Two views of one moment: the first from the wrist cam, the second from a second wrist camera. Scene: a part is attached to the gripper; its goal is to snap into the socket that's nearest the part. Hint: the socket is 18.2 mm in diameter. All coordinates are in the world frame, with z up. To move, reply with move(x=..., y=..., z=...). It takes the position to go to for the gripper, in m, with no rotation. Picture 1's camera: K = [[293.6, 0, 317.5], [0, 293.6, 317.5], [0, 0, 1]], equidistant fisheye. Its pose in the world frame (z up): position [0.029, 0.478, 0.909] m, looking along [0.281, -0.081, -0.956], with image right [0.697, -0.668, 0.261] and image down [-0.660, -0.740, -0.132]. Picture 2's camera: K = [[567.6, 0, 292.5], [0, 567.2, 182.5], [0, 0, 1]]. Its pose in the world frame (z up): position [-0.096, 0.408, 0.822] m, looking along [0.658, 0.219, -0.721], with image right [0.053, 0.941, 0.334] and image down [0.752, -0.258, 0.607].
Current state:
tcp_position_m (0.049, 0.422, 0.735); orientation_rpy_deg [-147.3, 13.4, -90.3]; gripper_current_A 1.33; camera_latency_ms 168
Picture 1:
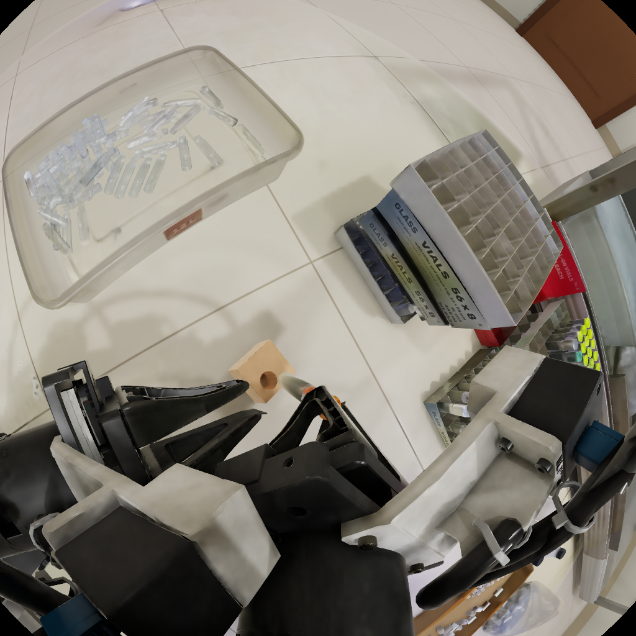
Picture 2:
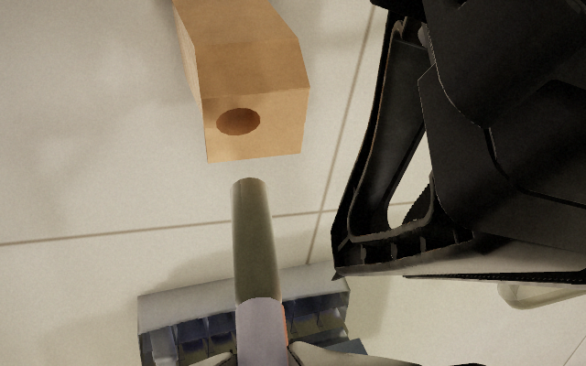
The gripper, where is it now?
(0.049, 0.422, 0.735)
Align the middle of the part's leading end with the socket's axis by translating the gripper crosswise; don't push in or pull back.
move(x=0.049, y=0.422, z=0.735)
